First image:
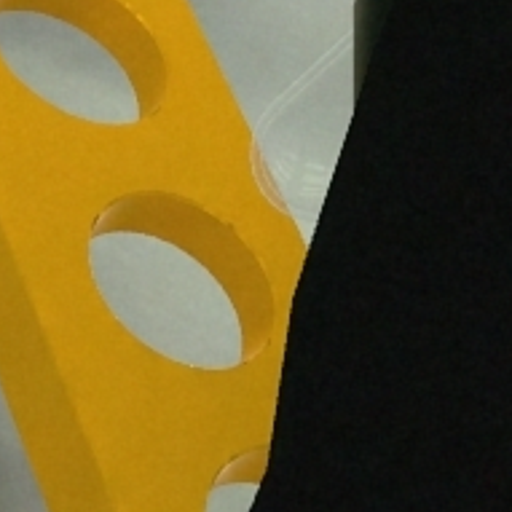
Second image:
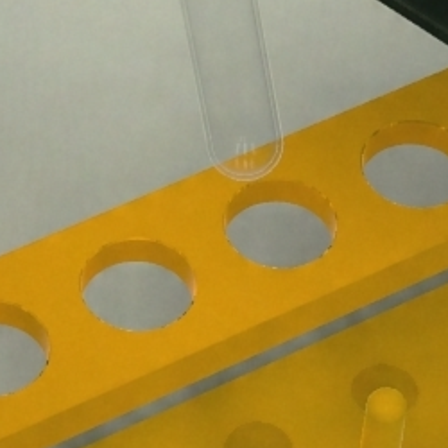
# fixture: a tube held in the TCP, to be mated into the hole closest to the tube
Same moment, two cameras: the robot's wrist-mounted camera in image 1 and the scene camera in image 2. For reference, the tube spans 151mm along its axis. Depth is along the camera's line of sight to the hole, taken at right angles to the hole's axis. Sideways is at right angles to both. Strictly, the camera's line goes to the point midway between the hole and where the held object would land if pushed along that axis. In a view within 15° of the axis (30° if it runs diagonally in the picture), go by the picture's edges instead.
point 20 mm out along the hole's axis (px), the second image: (286, 157)
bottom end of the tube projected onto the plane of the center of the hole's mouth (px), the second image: (247, 204)
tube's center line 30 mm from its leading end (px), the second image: (227, 49)
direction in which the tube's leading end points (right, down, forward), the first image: [-0.72, 0.63, 0.28]
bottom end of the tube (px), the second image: (250, 172)
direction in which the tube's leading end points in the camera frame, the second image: [0.11, 0.79, 0.60]
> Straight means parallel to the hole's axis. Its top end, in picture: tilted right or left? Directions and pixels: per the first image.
right
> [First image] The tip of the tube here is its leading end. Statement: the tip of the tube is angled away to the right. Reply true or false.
false
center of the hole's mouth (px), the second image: (280, 222)
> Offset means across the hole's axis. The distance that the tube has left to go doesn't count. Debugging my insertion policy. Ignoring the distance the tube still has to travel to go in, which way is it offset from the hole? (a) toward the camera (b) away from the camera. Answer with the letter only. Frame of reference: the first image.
b
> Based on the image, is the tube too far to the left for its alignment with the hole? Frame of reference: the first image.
No
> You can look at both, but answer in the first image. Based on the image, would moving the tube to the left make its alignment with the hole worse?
No
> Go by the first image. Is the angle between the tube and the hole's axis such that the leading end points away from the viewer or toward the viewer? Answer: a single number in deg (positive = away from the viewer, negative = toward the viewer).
-16
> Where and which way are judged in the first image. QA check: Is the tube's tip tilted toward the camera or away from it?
The tip is tilted 16° toward the camera.
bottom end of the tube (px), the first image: (273, 196)
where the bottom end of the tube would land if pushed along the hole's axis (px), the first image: (226, 249)
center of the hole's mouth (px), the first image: (186, 277)
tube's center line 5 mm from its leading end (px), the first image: (305, 167)
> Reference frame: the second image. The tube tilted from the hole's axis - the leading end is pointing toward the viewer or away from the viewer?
toward
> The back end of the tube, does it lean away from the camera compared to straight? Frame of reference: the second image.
Yes
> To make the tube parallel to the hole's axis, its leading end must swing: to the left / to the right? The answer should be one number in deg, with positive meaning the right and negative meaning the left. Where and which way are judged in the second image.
-12
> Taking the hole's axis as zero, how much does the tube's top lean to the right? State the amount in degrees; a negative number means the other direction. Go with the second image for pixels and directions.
-12
